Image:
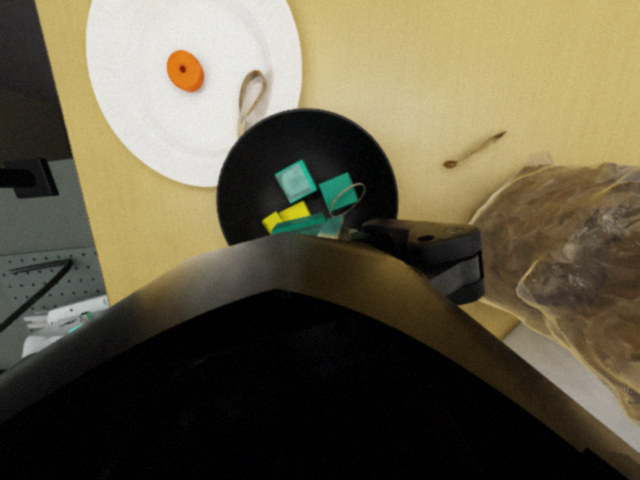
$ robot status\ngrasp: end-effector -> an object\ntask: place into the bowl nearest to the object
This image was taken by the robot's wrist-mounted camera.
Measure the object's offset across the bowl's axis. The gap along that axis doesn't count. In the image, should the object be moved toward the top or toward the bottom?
Top

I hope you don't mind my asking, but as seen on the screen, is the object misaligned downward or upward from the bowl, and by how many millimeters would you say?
Downward, 22.3 mm
